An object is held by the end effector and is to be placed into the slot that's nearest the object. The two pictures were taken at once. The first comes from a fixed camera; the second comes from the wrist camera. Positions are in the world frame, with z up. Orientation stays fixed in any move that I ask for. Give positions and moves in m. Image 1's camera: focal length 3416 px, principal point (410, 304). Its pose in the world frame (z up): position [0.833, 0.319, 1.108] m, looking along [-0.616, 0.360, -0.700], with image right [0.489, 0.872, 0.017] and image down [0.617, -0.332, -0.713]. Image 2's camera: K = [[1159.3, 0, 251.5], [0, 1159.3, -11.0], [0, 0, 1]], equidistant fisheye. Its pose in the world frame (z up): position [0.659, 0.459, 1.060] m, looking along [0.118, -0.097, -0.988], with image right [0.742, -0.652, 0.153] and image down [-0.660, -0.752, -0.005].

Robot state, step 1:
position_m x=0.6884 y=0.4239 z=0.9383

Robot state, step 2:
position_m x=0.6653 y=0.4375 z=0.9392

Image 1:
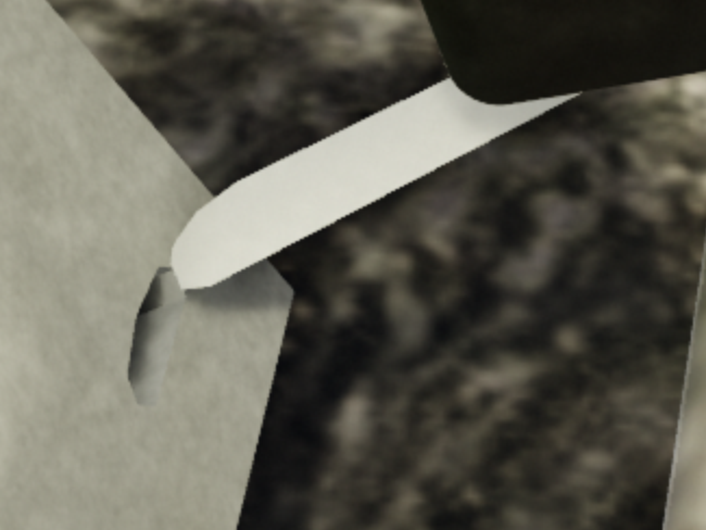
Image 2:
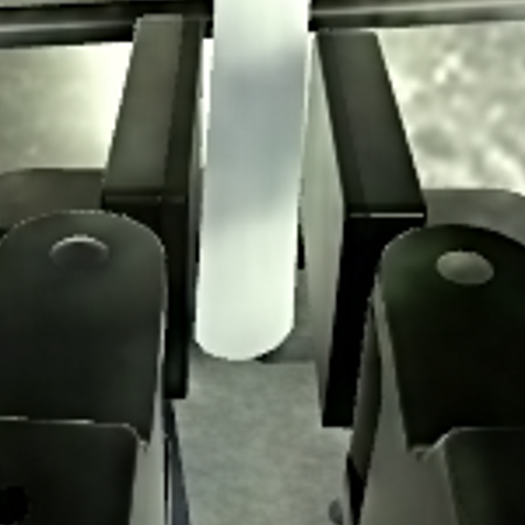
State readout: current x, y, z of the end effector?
x=0.6653 y=0.4375 z=0.9392
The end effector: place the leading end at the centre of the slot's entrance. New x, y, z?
x=0.6721 y=0.4320 z=0.9388
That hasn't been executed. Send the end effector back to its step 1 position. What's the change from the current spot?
x=0.0231 y=-0.0136 z=-0.0009
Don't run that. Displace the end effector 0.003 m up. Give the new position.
x=0.6653 y=0.4375 z=0.9422
